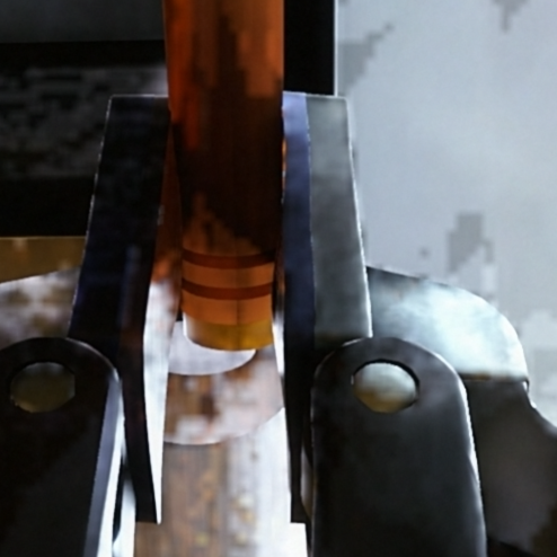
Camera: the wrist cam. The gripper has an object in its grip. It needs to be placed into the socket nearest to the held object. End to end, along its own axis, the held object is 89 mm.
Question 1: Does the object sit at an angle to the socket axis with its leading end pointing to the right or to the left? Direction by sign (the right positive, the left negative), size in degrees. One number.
0
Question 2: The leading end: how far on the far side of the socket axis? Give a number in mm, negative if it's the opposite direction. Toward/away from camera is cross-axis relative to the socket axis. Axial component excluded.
-0.2
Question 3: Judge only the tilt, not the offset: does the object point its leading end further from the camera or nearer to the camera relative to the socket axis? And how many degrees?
1° nearer
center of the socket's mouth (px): (195, 347)
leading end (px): (233, 335)
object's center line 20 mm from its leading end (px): (229, 209)
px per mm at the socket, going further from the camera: 7.0
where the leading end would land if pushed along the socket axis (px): (233, 347)
